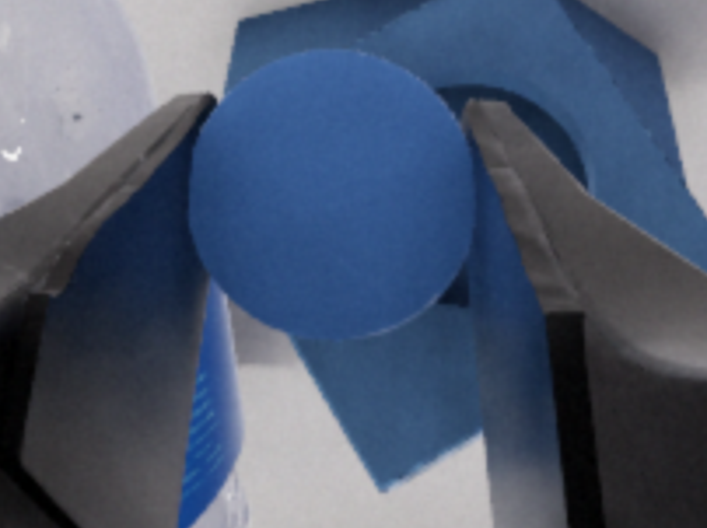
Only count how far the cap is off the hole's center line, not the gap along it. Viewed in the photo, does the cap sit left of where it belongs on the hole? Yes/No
Yes
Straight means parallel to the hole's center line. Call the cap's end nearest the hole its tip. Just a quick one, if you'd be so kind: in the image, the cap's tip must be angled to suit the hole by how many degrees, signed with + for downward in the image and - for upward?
+11°
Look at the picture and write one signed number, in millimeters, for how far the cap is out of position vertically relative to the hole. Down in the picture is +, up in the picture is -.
+11.3 mm
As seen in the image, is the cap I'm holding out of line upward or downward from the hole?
downward
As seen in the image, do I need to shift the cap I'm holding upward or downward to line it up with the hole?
upward
